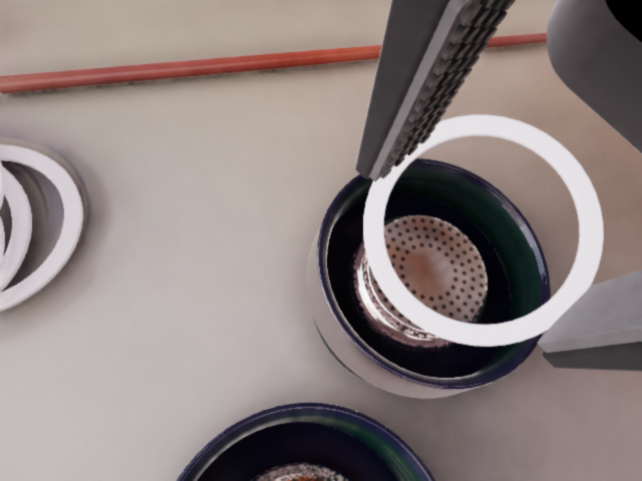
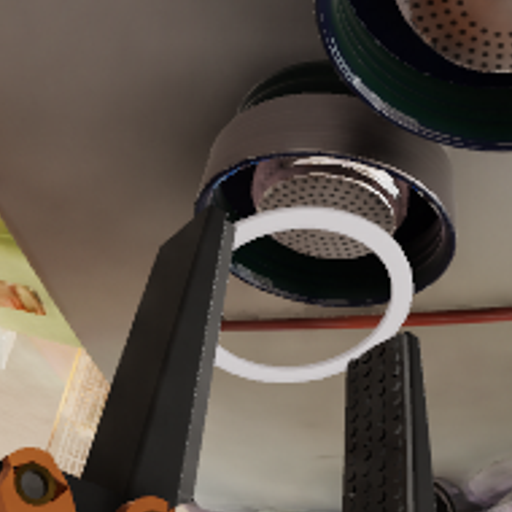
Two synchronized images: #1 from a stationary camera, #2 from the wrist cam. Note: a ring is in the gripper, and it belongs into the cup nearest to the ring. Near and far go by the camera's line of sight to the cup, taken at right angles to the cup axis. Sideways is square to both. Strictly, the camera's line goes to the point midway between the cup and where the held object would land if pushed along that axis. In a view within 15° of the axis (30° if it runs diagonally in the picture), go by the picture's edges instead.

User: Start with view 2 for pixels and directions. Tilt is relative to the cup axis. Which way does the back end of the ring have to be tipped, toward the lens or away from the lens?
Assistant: Away from the lens
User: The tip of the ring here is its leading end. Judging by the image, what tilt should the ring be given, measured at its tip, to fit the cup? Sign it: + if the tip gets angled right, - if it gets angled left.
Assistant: 13.1°
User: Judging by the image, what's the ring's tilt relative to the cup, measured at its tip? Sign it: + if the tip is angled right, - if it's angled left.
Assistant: -13.1°
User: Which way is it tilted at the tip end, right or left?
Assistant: left
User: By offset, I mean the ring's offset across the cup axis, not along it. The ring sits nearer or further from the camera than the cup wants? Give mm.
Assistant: Further, 4.2 mm.
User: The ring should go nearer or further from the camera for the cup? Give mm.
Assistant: Nearer, 4.2 mm.
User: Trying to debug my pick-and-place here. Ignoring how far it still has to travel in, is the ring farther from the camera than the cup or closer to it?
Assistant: Farther
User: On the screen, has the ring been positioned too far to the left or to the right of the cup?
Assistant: It has been positioned too far to the left.
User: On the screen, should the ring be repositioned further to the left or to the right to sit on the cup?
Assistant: It should be repositioned further to the right.
